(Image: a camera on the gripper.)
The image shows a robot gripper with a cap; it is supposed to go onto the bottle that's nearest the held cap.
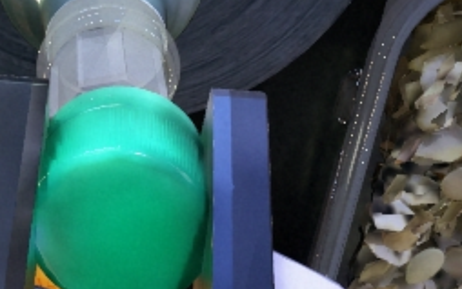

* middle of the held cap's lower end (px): [120, 161]
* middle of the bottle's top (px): [112, 127]
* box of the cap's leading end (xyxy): [37, 85, 205, 233]
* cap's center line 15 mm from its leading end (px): [119, 212]
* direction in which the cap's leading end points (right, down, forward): [0.12, -0.35, 0.93]
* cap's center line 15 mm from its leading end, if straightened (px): [125, 221]
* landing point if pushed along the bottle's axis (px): [116, 116]
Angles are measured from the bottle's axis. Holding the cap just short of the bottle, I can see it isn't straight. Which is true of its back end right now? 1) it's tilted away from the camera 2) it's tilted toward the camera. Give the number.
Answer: 2
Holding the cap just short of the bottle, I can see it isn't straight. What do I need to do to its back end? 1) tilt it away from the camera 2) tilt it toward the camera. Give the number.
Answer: 1
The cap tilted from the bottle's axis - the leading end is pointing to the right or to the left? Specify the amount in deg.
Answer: 2.8° right
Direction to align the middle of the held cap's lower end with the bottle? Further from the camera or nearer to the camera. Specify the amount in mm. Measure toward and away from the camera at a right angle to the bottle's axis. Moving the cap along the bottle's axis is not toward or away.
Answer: 2.1 mm further
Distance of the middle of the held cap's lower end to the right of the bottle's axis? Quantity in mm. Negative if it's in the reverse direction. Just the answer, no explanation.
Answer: +0.7
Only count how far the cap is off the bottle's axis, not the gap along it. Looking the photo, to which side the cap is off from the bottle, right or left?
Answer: Right
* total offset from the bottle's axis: 2.2 mm
